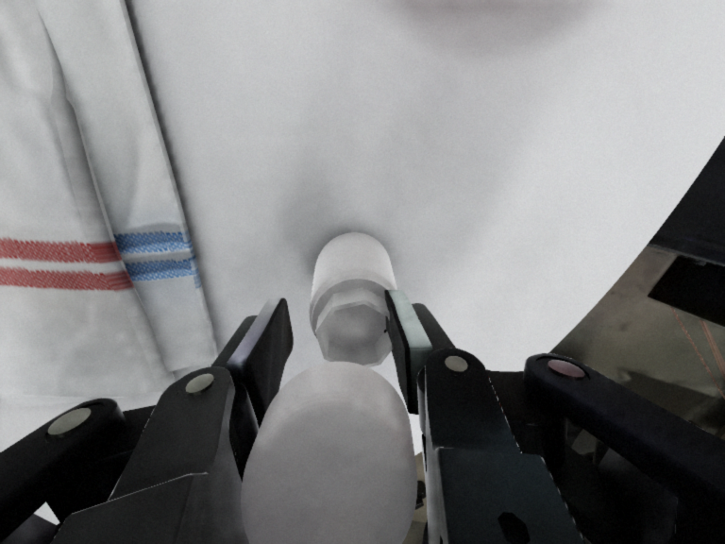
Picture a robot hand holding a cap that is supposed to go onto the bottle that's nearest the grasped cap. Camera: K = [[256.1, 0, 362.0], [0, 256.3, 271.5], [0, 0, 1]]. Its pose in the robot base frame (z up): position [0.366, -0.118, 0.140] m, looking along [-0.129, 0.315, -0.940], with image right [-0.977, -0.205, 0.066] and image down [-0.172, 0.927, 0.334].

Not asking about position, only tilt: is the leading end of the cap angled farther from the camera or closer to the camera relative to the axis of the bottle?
Farther
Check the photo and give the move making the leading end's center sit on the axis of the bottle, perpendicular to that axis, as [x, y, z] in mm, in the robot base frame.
[-5.5, -4.1, 0.0]
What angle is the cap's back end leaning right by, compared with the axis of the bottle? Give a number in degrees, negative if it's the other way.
-0.7
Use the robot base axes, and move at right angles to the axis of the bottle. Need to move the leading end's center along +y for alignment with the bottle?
No
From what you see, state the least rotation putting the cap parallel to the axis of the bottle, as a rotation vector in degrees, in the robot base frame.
[-23, -6, 0]
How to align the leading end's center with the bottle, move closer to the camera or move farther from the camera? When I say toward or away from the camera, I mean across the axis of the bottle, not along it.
Closer
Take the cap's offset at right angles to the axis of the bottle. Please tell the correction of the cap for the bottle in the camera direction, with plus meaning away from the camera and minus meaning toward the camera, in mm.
-3 mm
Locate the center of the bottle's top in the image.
(357,337)
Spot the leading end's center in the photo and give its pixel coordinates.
(335,443)
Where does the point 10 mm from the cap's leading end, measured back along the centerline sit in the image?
(332,476)
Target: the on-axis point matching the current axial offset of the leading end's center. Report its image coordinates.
(365,431)
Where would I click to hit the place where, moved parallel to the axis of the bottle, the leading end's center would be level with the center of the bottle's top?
(339,345)
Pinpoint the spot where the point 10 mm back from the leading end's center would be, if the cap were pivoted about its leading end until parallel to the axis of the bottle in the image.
(334,497)
